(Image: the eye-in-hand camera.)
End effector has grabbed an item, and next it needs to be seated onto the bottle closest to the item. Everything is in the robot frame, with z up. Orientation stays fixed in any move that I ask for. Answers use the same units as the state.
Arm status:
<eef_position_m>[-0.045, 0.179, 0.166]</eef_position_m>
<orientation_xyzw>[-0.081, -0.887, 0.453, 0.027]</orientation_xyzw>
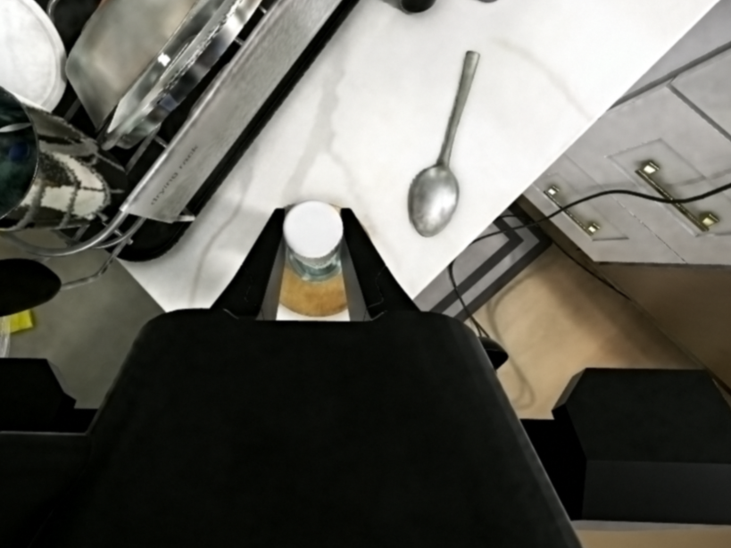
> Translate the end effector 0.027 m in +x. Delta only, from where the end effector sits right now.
[0.027, 0.000, 0.000]
